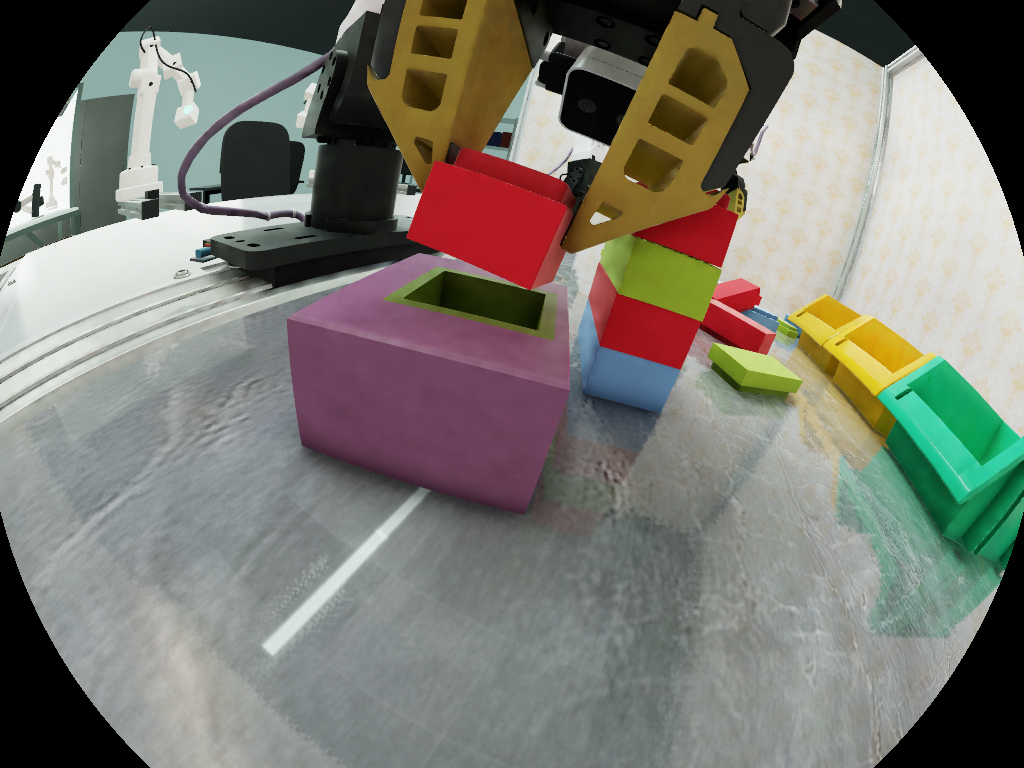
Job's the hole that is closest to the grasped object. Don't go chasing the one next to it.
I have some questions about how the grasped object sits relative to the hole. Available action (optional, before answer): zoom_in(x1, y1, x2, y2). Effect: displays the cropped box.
zoom_in(310, 90, 580, 360)
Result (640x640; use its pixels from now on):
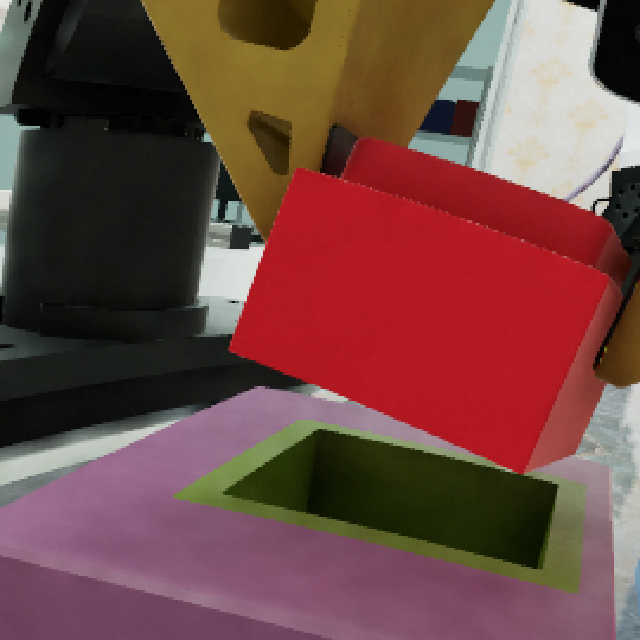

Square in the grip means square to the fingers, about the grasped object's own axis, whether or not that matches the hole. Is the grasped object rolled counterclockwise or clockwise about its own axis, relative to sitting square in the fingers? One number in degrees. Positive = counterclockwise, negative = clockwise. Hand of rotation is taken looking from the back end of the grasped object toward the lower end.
-6

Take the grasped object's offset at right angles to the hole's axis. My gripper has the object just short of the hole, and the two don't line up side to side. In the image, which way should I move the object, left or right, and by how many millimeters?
Right, 0.7 mm

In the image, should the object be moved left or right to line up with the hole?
Right

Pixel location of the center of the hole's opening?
[411, 485]

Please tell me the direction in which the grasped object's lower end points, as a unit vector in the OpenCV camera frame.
[-0.38, 0.83, 0.40]

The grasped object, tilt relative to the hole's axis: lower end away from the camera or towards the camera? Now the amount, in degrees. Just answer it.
towards, 4°

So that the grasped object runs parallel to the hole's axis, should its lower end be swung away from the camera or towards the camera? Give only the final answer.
away

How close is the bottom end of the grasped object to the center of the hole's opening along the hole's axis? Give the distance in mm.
9.3 mm

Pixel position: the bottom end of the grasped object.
[420, 404]

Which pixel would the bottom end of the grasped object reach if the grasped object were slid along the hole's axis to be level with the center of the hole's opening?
[404, 485]

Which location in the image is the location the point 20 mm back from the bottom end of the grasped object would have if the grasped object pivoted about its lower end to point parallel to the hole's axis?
[458, 224]

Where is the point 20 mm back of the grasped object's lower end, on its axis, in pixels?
[491, 234]

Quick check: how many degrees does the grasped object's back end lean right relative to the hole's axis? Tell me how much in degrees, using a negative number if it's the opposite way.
10

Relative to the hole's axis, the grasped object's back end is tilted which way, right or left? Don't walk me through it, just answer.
right

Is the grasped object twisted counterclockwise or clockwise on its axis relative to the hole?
clockwise
